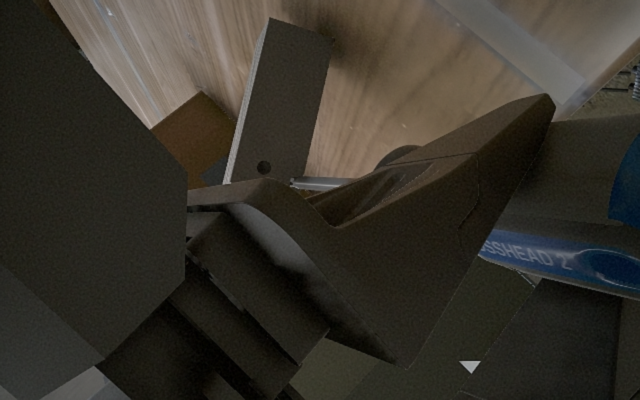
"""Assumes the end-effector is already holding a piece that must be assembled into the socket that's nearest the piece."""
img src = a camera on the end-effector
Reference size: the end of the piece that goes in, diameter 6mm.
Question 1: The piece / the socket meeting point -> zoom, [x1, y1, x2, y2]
[240, 130, 350, 240]
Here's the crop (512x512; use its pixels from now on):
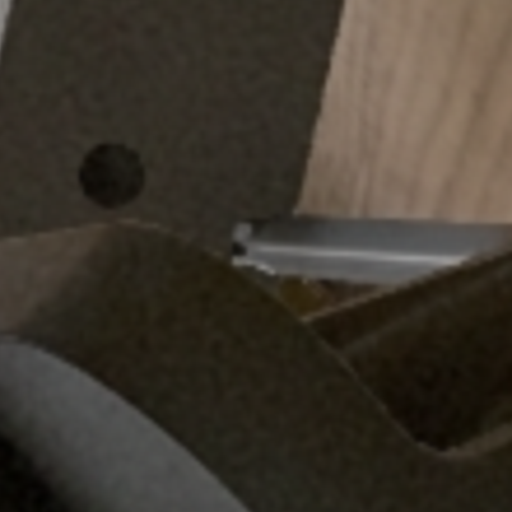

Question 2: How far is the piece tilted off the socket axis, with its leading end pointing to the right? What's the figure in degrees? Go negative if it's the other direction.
-6.9

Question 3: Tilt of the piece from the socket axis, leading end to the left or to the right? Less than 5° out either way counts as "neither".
Left

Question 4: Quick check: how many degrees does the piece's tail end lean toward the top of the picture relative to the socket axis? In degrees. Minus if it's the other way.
-5.3

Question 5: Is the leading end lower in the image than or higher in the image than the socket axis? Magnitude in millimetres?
Lower, 7.0 mm
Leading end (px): (239, 241)
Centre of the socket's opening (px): (111, 175)
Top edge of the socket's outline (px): (112, 141)
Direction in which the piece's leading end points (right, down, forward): [-0.38, -0.05, 0.92]
